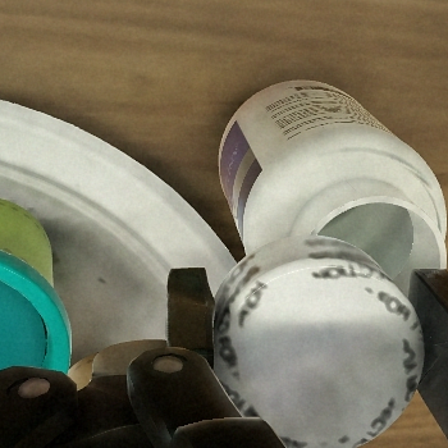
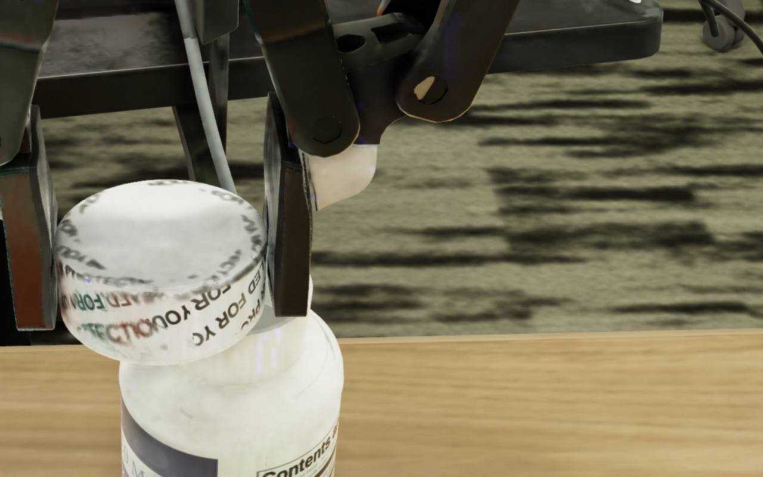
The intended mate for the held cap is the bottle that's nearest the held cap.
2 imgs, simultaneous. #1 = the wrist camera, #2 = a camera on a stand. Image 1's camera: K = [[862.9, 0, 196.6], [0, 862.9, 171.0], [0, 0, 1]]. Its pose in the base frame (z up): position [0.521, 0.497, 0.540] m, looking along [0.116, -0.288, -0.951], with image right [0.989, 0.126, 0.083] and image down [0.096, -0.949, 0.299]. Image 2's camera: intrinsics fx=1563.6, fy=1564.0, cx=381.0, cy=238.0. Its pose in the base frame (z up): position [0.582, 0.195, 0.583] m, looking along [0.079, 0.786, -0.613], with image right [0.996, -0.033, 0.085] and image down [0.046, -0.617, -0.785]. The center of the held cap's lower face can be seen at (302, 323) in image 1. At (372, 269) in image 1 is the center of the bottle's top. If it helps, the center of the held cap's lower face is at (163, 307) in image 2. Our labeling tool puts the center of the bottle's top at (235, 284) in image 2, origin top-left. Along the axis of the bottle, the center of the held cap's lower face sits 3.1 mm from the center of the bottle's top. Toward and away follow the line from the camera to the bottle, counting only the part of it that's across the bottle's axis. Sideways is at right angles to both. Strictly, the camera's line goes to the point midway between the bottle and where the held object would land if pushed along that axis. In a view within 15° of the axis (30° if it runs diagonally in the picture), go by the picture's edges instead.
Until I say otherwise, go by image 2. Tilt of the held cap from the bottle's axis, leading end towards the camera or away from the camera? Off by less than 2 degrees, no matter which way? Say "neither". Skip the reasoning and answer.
towards
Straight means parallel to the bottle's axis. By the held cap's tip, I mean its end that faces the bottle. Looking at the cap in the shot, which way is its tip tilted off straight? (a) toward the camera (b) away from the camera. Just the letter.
a
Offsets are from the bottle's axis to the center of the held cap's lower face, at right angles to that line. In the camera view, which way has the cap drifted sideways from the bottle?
To the left
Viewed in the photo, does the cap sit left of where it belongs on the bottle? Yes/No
Yes
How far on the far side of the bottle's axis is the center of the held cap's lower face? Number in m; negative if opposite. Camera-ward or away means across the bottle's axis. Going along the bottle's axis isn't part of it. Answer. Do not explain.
-0.0111
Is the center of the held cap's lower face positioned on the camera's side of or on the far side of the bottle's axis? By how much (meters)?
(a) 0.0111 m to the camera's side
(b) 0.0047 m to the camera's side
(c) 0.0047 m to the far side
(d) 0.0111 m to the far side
a
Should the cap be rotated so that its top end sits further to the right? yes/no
yes
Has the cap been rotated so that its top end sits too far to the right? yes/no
no
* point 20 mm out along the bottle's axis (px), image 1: (403, 314)
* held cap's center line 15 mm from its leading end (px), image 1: (317, 355)
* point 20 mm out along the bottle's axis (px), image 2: (238, 203)
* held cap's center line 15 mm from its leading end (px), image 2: (161, 242)
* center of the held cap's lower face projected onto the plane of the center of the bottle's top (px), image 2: (163, 320)
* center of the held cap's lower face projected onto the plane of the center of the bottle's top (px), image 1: (299, 316)
